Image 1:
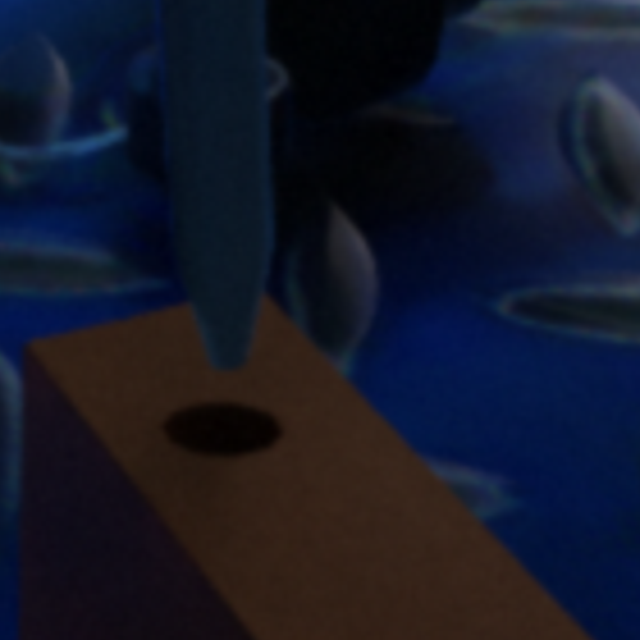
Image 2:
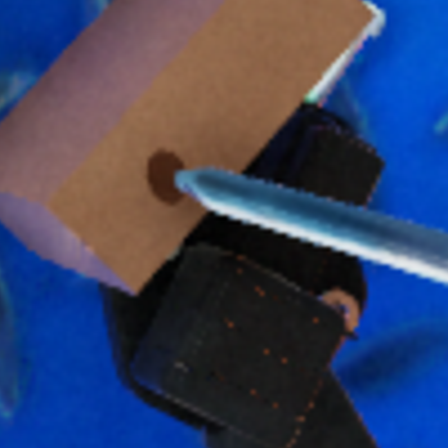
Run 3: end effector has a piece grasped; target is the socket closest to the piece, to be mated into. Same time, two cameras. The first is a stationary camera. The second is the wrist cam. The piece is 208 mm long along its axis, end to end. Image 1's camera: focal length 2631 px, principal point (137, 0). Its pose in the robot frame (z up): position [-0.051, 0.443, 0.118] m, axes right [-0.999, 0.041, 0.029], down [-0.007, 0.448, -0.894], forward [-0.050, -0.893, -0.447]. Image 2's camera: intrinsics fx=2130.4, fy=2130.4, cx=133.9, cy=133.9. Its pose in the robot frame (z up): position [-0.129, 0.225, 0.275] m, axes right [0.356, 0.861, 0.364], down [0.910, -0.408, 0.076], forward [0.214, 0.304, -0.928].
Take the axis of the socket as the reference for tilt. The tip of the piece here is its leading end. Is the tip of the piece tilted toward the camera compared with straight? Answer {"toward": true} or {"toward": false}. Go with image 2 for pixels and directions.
{"toward": true}

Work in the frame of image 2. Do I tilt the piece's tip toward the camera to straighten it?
No.

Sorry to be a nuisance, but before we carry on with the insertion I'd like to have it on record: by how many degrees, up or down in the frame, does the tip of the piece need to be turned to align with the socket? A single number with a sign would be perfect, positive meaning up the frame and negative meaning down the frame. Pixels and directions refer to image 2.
-3°

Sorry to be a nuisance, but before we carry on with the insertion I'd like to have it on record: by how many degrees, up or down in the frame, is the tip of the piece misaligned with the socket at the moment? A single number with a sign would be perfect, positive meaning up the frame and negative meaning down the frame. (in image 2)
+3°

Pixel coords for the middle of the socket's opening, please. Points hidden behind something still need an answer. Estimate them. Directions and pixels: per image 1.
(222, 429)

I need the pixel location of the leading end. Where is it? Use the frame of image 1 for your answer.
(229, 362)

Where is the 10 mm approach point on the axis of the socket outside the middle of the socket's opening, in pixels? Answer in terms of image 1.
(229, 292)

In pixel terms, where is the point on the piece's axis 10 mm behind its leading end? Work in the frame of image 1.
(219, 228)

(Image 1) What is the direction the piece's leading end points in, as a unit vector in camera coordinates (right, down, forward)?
[0.08, 0.86, 0.51]

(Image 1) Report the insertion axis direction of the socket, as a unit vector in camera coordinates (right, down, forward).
[-0.03, 0.89, 0.45]

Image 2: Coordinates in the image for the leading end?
(181, 179)

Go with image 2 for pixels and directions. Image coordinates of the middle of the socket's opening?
(167, 177)

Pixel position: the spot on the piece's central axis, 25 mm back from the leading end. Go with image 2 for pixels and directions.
(283, 215)

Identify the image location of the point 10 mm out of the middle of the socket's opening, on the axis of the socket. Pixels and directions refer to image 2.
(197, 184)

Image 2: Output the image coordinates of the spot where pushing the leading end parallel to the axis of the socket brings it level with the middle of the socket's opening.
(166, 175)

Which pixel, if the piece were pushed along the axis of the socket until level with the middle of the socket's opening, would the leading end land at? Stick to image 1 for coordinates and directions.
(225, 429)
